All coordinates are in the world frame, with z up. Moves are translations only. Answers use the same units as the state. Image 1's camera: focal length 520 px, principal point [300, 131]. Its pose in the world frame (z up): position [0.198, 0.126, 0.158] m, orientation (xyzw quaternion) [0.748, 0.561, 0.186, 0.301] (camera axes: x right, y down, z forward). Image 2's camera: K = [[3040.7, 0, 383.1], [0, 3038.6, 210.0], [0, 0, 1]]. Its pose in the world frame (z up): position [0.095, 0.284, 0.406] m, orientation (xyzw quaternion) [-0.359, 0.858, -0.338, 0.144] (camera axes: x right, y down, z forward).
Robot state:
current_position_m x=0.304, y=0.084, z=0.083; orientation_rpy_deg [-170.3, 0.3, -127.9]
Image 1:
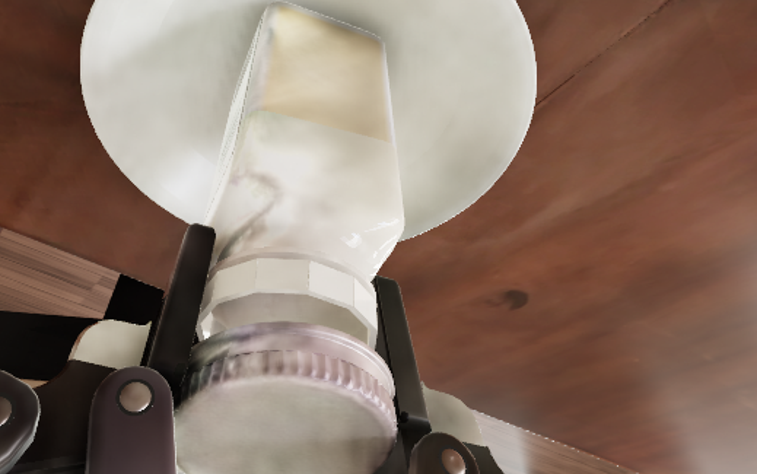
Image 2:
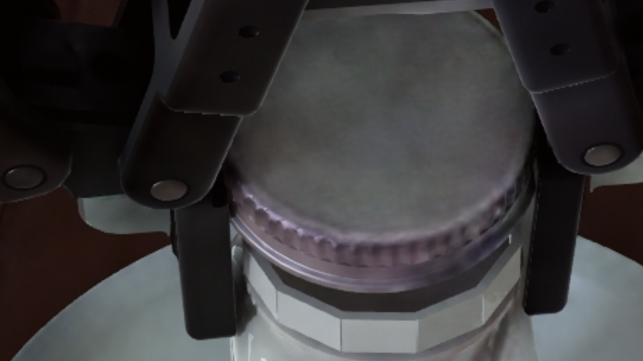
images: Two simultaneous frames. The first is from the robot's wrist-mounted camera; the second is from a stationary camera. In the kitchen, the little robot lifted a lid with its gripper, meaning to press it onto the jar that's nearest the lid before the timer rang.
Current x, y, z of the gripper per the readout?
x=0.304, y=0.084, z=0.083

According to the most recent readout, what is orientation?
[-170.3, 0.3, -127.9]

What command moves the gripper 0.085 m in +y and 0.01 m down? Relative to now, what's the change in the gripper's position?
x=0.000, y=0.085, z=-0.010

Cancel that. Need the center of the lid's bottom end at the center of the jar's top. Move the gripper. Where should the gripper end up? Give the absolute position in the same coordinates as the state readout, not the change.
x=0.302, y=0.085, z=0.073
